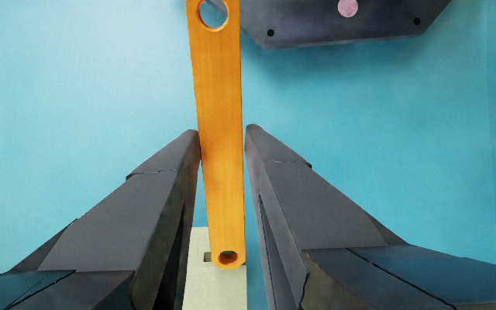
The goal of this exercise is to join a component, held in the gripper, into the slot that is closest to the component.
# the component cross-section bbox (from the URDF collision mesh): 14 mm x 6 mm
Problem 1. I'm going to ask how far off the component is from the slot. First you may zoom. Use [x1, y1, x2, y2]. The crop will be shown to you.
[160, 140, 330, 310]
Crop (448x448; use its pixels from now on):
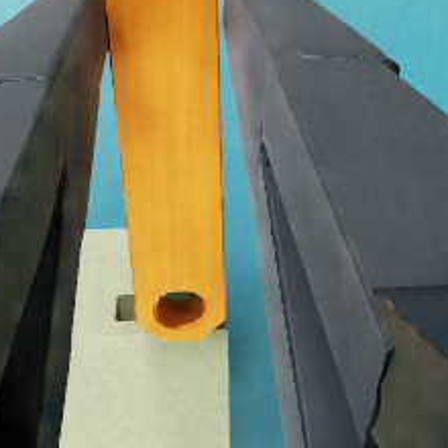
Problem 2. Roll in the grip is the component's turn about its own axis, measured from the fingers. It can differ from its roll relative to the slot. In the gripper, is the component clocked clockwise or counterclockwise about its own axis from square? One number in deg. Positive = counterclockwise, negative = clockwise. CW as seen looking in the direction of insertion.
-3
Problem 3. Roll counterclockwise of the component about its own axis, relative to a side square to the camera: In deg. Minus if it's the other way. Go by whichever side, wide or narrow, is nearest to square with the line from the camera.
-3
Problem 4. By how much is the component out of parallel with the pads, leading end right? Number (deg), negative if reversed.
2
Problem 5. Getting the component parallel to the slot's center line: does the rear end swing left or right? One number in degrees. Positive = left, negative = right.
-1
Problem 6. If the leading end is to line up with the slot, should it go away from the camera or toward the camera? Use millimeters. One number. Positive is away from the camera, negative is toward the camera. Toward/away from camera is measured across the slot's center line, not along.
7.8
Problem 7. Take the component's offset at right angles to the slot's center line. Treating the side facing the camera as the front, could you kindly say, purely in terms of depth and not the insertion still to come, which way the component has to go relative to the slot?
Toward the back
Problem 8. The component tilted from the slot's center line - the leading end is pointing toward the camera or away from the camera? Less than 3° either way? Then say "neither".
away
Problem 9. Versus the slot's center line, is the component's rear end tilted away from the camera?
no
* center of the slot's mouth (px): (158, 306)
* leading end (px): (182, 326)
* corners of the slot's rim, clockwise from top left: (117, 295), (200, 291), (200, 317), (114, 321)
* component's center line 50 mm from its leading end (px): (166, 60)
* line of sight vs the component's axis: 41°
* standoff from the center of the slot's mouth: 2.1 mm
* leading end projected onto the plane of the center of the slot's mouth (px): (182, 336)
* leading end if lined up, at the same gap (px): (157, 296)
